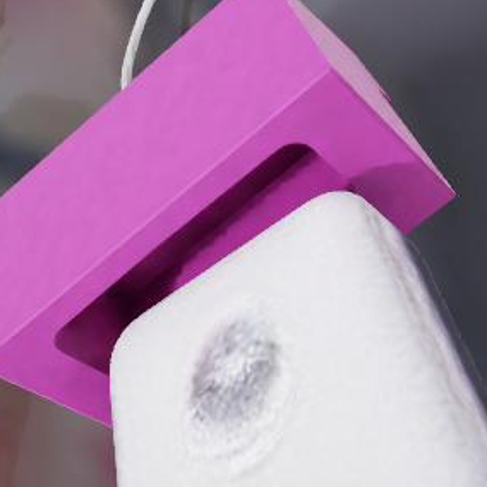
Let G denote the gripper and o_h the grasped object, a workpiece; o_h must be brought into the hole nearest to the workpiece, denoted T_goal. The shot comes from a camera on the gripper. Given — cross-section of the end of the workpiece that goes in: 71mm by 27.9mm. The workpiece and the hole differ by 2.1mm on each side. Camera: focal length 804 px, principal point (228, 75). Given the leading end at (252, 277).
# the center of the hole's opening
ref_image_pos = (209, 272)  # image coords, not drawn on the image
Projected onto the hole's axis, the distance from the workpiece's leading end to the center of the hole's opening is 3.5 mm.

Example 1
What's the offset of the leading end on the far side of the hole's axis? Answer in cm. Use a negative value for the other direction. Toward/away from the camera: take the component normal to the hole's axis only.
0.25
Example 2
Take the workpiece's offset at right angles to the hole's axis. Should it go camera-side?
Yes.
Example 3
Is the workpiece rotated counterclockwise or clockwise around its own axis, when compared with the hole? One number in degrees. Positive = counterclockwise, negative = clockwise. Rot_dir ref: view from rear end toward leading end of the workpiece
0
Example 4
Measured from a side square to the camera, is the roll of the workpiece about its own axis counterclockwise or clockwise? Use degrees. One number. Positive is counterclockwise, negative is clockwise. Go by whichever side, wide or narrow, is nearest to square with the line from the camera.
28
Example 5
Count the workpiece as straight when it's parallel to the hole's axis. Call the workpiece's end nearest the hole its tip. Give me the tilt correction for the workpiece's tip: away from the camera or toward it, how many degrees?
Away from the camera, 4°
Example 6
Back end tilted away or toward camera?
away
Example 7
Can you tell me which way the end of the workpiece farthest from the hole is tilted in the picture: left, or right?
Left
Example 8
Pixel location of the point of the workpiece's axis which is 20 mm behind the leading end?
(272, 354)
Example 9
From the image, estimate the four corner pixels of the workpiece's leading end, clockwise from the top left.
(121, 322), (326, 182), (384, 232), (188, 358)
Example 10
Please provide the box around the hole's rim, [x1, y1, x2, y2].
[41, 132, 374, 390]
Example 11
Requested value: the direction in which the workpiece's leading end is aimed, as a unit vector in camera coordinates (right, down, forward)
[-0.19, -0.60, 0.78]
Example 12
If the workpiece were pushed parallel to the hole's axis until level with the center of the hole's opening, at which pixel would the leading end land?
(247, 266)
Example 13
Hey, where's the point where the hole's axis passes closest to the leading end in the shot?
(213, 283)
